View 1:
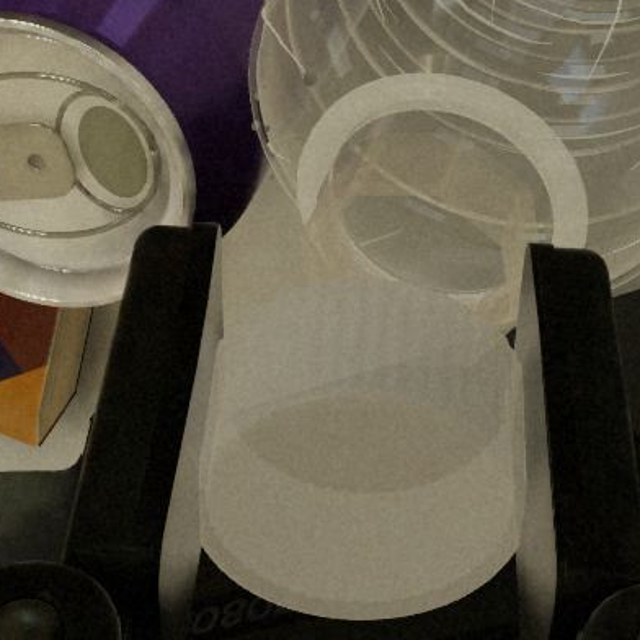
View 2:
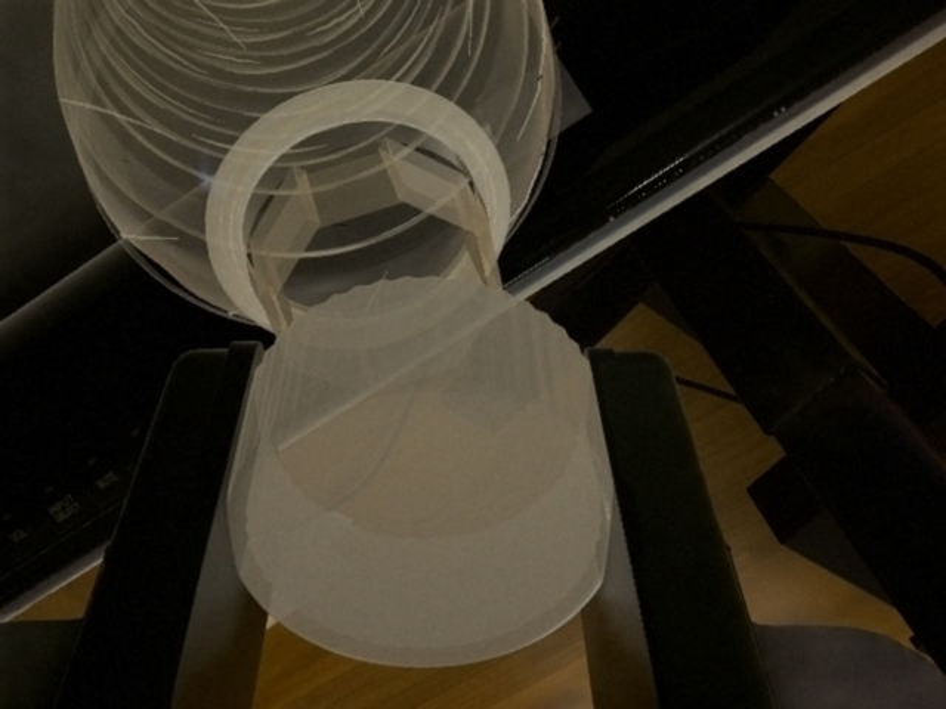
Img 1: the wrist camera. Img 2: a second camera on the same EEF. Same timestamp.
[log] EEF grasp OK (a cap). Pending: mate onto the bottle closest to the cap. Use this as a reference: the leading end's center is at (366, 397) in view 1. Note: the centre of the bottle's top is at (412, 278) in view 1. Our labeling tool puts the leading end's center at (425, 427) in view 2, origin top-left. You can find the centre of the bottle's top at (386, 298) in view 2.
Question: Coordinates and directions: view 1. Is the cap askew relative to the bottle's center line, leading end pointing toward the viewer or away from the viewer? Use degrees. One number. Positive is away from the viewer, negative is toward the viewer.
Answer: -1
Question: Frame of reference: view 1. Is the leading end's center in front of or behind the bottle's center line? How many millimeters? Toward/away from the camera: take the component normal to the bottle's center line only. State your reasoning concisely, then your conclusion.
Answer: View 1: leading end at (366, 397), bottle at (412, 278)
View 2: leading end at (425, 427), bottle at (386, 298)
Let g be the gap along the axis, d the offset away from view 1's camera, and s the offset to the right in view 1
s ≈ 0.3 mm
In view 1 it looks 11.3 mm out along the axis: 0.63 g + 0.78 d = 11.3
In view 2 it looks 11.1 mm out along the axis: 0.61 g - 0.71 d - 0.36 s = 11.1
Solving: g = 18.2 mm, d = -0.2 mm
Final answer: 0.2 mm in front
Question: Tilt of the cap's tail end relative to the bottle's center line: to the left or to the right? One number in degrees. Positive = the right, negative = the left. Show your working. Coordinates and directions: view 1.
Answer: Leading end at (366, 397)
10 mm back along its center line: (361, 484)
If it were straight, that would be at (334, 474)
The difference has a component of 28.2 px to the right
At about 11.79 px/mm, that's 28.2 / 11.79 = 2.4 mm
Its tail end leans asin(2.4 / 10) = 14° that way, so its leading end points to the left
Final answer: 14
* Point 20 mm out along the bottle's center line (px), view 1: (357, 410)
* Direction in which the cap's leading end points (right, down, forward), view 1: [-0.02, -0.54, 0.84]
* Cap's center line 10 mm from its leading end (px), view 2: (424, 512)
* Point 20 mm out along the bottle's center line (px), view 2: (434, 441)
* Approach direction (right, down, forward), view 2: [-0.26, -0.62, 0.74]
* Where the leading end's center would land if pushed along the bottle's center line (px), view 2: (382, 299)
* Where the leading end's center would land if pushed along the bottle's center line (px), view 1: (415, 278)
